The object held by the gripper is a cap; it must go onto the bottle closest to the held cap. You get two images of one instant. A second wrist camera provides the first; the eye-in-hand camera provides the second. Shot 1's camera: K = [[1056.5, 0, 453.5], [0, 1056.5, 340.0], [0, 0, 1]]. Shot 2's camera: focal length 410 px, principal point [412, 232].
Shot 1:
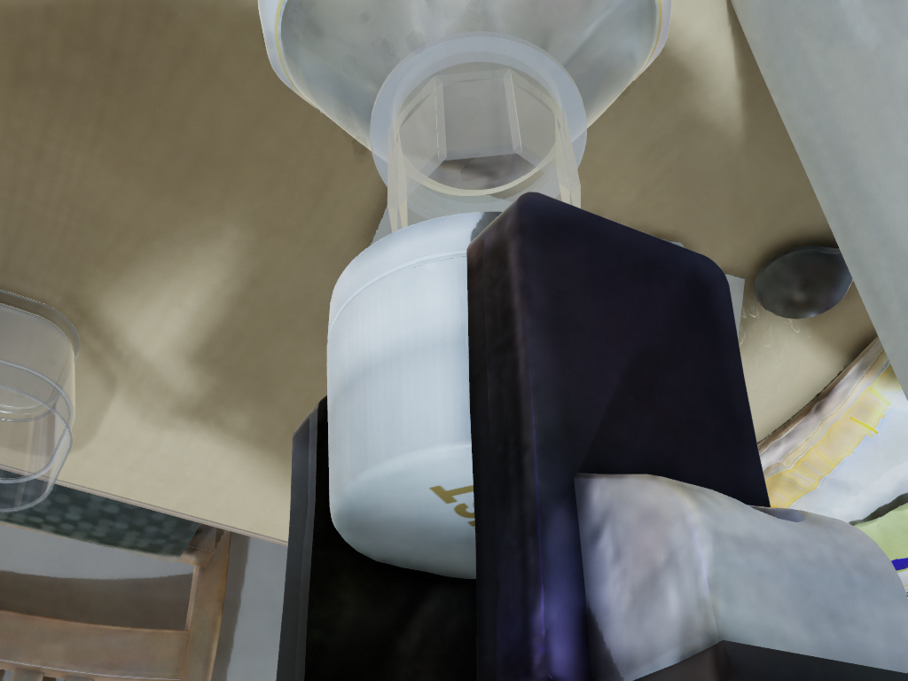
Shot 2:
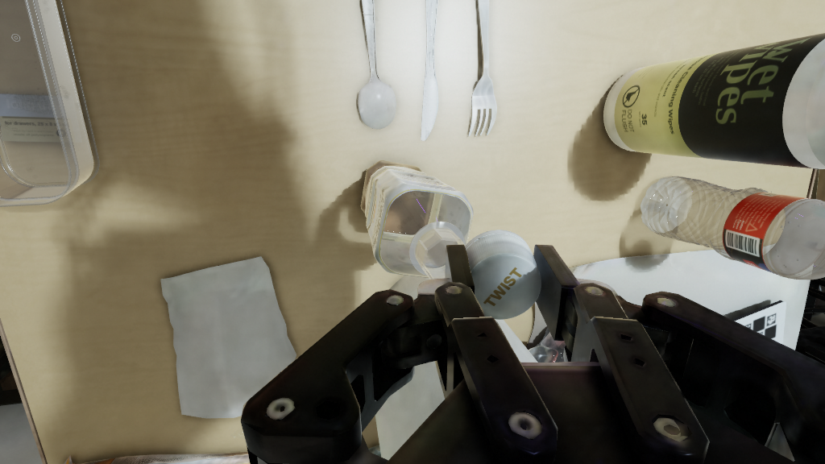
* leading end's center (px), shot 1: [486, 316]
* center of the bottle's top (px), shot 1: [487, 226]
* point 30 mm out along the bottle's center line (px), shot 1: [503, 395]
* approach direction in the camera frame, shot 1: [-0.04, -0.70, 0.71]
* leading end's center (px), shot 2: [494, 263]
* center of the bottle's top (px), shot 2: [447, 261]
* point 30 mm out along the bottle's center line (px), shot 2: [464, 283]
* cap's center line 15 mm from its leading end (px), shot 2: [500, 279]
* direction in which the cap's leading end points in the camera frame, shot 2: [0.02, -0.36, 0.93]
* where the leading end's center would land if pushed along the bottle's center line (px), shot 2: [470, 241]
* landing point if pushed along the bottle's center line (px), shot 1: [469, 126]
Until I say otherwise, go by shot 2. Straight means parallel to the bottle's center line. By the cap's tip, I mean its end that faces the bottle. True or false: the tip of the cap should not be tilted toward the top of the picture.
True
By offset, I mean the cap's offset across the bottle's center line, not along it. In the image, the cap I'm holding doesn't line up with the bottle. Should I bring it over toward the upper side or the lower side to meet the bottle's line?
lower
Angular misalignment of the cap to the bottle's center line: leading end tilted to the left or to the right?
right
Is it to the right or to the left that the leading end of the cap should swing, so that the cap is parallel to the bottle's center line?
left
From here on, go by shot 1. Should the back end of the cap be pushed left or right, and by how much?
Right, 2°
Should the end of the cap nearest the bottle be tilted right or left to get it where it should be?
left
